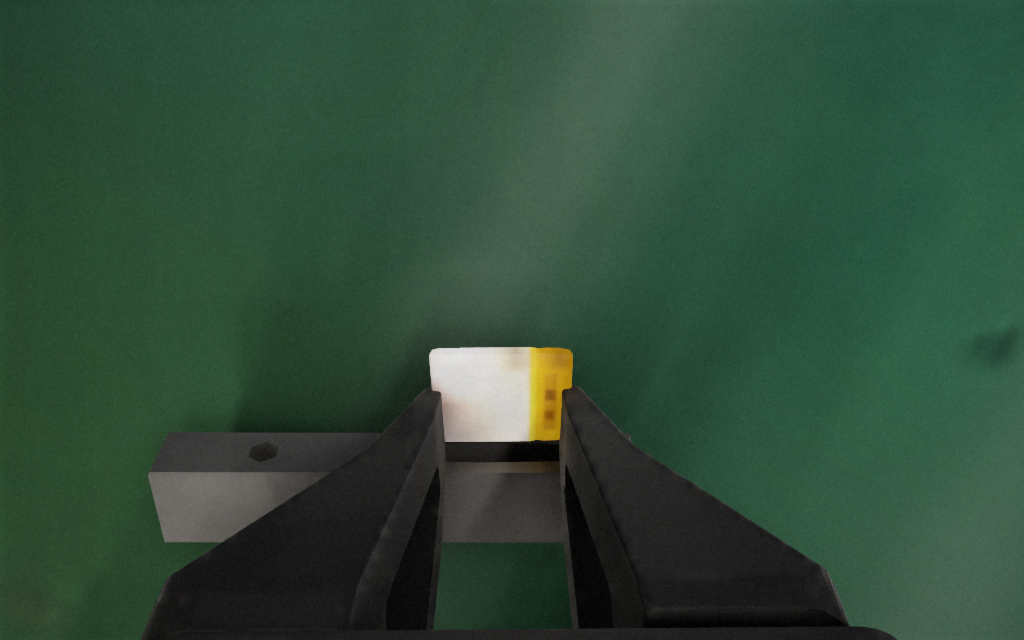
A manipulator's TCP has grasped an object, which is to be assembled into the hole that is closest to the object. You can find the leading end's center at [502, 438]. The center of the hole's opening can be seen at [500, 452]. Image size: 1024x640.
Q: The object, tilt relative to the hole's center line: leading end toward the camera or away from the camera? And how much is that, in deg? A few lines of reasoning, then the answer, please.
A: Leading end at [502, 438]
20 mm back along its center line: [501, 359]
If it were straight, that would be at [503, 345]
The difference has a component of 11.8 px toward the camera
At about 3.28 px/mm, that's 11.8 / 3.28 = 3.6 mm
Its tail end leans asin(3.6 / 20) = 10° that way, so its leading end points away from the camera
Final answer: away, 10°

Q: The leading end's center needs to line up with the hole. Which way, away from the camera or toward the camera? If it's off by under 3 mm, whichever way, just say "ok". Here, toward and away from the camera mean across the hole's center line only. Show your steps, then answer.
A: Leading end at [502, 438], hole at [500, 452]
Gap along the axis ≈ 3.0 mm
Pushed straight in, it lands at [502, 451]
Its miss has a component of 0.9 px away from the camera
Scale that way ≈ 3.52 px/mm
Offset = 0.9 / 3.52 = 0.3 mm
Final answer: ok

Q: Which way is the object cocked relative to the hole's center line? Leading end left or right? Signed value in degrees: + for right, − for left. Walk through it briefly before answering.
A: Leading end at [502, 438]
20 mm back along its center line: [501, 359]
If it were straight, that would be at [503, 345]
The difference has a component of 2.2 px left
At about 5.96 px/mm, that's 2.2 / 5.96 = 0.4 mm
Its tail end leans asin(0.4 / 20) = 1° that way, so its leading end points right
Final answer: 1

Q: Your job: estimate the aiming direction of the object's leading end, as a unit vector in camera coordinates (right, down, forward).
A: [0.01, 0.75, 0.67]

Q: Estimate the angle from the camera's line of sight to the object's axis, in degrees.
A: 41°

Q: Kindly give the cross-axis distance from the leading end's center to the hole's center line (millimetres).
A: 0.5 mm

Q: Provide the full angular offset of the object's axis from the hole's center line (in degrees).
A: 10°
